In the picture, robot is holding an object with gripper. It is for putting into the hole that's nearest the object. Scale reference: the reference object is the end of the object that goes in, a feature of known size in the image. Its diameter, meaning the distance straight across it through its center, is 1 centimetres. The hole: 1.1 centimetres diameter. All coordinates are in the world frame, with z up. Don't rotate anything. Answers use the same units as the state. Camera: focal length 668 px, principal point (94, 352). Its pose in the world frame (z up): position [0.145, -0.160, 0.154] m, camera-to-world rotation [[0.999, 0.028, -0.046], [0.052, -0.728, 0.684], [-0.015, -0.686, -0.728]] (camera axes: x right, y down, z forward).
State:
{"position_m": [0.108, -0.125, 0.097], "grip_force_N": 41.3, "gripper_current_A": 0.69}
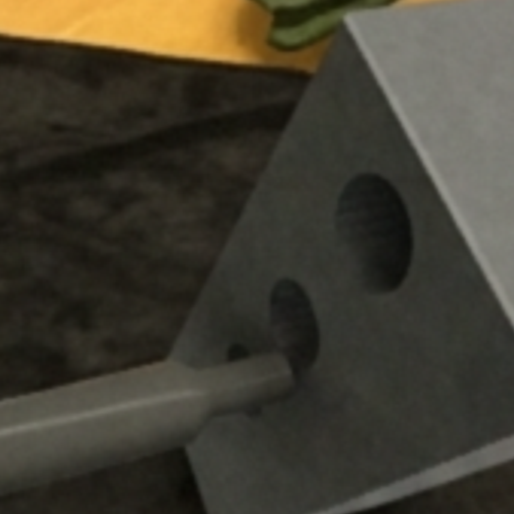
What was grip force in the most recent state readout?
41.3 N
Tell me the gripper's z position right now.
0.097 m
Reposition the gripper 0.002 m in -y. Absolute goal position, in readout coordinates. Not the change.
[0.108, -0.127, 0.097]
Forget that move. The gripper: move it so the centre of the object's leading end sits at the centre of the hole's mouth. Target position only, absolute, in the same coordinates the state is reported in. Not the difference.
[0.109, -0.122, 0.103]
